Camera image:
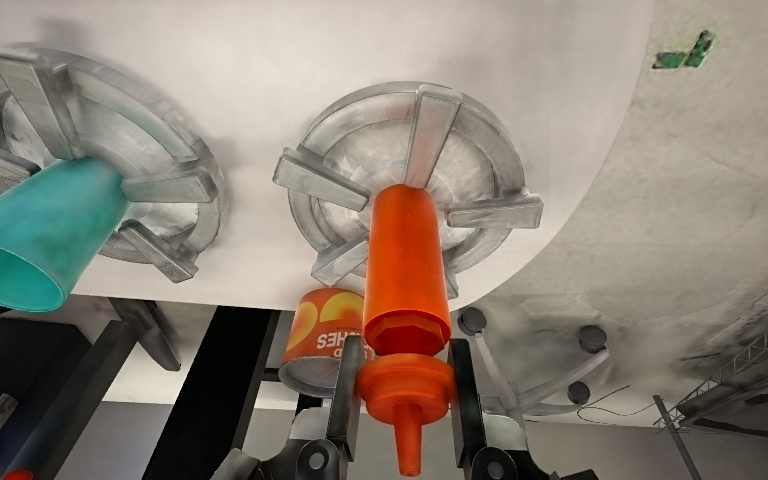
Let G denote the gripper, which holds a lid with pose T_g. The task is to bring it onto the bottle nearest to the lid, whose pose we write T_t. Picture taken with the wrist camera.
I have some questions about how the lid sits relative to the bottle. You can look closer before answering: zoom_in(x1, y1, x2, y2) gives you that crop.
zoom_in(280, 230, 530, 480)
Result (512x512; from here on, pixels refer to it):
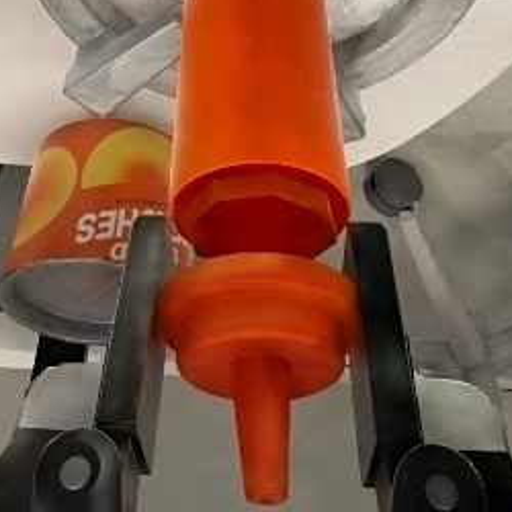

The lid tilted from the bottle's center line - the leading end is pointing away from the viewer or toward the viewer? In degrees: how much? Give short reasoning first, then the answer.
Leading end at (259, 301)
30 mm back along its center line: (259, 498)
If it were straight, that would be at (259, 497)
The difference has a component of 0.6 px away from the viewer
At about 1.91 px/mm, that's 0.6 / 1.91 = 0.3 mm
Its back end leans asin(0.3 / 30) = 1° that way, so its leading end points toward the viewer
Answer: toward, 1°

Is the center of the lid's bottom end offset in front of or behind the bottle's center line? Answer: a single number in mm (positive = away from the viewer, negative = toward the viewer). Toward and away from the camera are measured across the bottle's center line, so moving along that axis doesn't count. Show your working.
Leading end at (259, 301), bottle at (259, 234)
Gap along the axis ≈ 12.9 mm
Pushed straight on, it lands at (258, 235)
Its miss has a component of 0.9 px away from the viewer
Scale that way ≈ 2.78 px/mm
Offset = 0.9 / 2.78 = 0.3 mm
Answer: +0.3
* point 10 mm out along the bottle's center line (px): (259, 284)
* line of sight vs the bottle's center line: 60°
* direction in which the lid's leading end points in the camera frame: [0.04, -0.69, 0.72]
